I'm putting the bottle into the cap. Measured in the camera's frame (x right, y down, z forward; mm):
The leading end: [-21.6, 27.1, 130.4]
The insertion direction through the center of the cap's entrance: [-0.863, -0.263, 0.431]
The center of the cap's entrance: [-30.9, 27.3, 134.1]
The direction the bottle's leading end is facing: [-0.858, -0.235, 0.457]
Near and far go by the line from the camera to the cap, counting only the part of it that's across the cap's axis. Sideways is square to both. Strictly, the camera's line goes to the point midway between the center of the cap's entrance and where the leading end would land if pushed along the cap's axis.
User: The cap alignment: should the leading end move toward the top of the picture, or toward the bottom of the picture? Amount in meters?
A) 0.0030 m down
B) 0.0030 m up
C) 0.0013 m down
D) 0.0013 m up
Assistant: A
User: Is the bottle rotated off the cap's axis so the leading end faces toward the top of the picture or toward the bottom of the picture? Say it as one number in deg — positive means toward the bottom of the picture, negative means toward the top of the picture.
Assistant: 0.9
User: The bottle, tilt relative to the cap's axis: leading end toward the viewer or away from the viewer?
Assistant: away
